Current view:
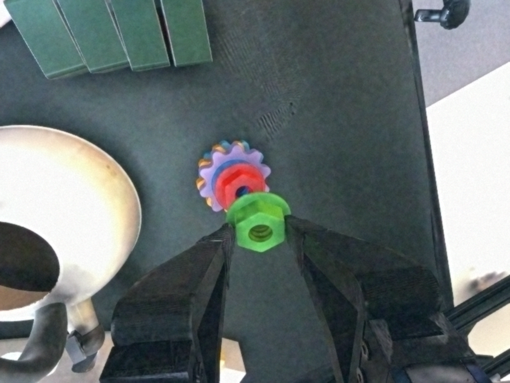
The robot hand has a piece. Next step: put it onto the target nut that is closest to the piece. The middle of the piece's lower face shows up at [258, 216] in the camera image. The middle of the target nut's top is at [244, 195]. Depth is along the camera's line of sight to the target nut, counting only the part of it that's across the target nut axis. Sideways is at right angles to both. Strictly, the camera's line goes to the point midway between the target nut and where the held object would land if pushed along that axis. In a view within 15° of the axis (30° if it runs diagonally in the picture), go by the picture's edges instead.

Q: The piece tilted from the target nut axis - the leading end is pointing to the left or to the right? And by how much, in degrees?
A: right, 16°

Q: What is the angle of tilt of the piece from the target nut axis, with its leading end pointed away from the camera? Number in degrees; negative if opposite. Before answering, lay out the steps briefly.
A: Leading end at [258, 216]
10 mm back along its center line: [260, 229]
If it were straight, that would be at [263, 225]
The difference has a component of 2.2 px further from the camera
At about 1.67 px/mm, that's 2.2 / 1.67 = 1.3 mm
Its rear end leans asin(1.3 / 10) = 7° that way, so its leading end points nearer to the camera
Answer: -7

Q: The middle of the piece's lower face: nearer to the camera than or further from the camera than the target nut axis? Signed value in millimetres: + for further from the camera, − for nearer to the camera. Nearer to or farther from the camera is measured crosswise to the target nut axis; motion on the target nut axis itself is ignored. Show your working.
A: Leading end at [258, 216], target nut at [244, 195]
Gap along the axis ≈ 30.4 mm
Pushed straight on, it lands at [245, 195]
Its miss has a component of 0.5 px further from the camera
Scale that way ≈ 1.44 px/mm
Offset = 0.5 / 1.44 = 0.3 mm
Answer: 0.3

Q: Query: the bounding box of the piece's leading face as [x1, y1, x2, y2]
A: [225, 190, 290, 239]

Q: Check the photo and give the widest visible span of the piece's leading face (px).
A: 65 px

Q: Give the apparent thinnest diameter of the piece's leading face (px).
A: 49 px

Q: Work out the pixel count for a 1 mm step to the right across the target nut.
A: 1.6

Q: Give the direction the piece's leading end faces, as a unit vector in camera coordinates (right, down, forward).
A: [-0.08, -0.59, 0.81]

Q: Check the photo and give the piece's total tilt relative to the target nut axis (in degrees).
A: 17°
